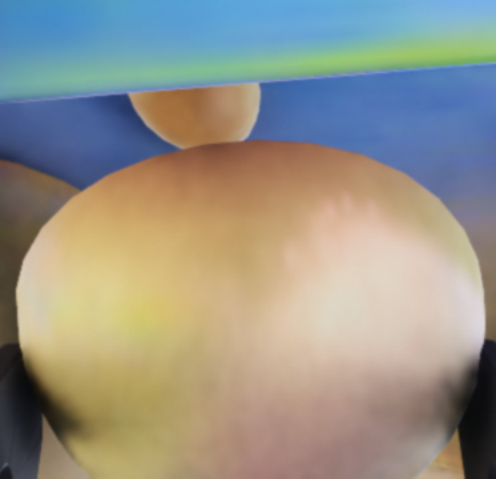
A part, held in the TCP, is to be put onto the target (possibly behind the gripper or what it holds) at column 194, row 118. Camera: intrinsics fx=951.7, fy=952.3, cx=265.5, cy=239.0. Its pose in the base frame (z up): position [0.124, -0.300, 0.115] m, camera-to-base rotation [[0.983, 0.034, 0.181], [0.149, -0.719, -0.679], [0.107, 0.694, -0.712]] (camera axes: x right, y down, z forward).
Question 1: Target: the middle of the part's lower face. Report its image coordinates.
[253, 316]
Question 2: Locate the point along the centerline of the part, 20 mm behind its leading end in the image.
[256, 460]
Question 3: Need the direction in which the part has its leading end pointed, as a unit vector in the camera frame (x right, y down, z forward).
[-0.02, -0.71, 0.70]
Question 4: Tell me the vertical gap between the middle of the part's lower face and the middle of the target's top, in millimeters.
30.2 mm
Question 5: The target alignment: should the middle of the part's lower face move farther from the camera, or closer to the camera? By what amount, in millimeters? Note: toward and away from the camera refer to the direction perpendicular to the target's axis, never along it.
Closer, 7.8 mm
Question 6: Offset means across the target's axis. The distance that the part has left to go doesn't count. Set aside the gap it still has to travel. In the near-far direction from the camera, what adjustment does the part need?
Move it nearer the camera.
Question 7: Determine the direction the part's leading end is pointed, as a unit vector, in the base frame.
[0.08, 0.03, -1.00]
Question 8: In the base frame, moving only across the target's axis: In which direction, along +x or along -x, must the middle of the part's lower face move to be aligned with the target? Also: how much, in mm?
-x, 6.3 mm
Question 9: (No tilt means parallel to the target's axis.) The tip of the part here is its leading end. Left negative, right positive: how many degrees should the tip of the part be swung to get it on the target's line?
-5°
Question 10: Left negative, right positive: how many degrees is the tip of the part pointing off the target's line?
5°
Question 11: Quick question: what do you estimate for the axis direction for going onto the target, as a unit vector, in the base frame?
[0.00, 0.00, -1.00]
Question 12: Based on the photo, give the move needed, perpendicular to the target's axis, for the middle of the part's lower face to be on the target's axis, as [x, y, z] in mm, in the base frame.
[-6.3, 6.7, 0.0]
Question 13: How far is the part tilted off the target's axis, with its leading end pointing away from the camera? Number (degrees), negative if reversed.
-1
